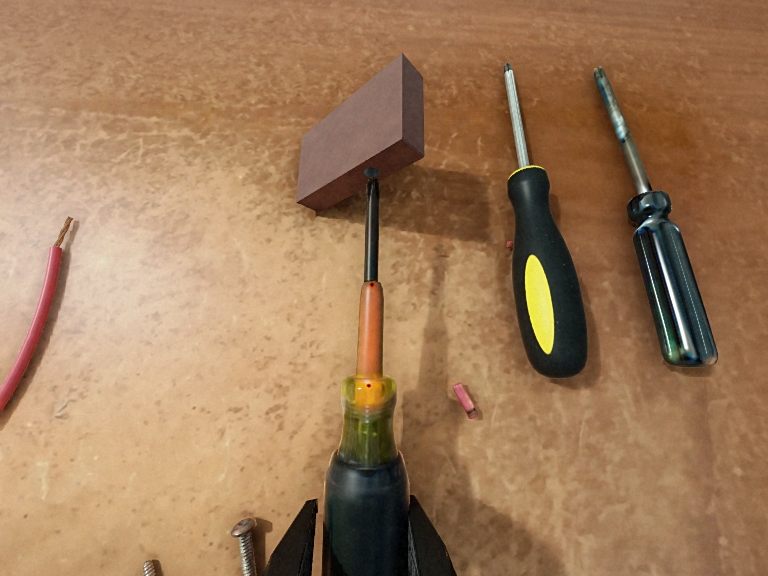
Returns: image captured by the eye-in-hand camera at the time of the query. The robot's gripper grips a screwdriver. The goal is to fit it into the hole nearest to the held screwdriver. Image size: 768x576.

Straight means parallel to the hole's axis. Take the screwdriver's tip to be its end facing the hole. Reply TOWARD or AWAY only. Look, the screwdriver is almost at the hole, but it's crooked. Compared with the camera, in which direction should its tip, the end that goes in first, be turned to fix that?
AWAY
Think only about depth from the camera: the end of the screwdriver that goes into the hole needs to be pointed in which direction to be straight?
Away from the camera
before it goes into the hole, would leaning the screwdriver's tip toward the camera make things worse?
yes
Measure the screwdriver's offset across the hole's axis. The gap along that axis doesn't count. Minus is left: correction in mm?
-0.6 mm
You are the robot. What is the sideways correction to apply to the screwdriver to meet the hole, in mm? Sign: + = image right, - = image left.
-0.6 mm
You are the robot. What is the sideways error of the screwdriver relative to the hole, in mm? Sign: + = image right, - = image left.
+0.6 mm
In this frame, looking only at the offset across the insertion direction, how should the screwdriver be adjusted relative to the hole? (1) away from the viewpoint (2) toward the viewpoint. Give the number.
1
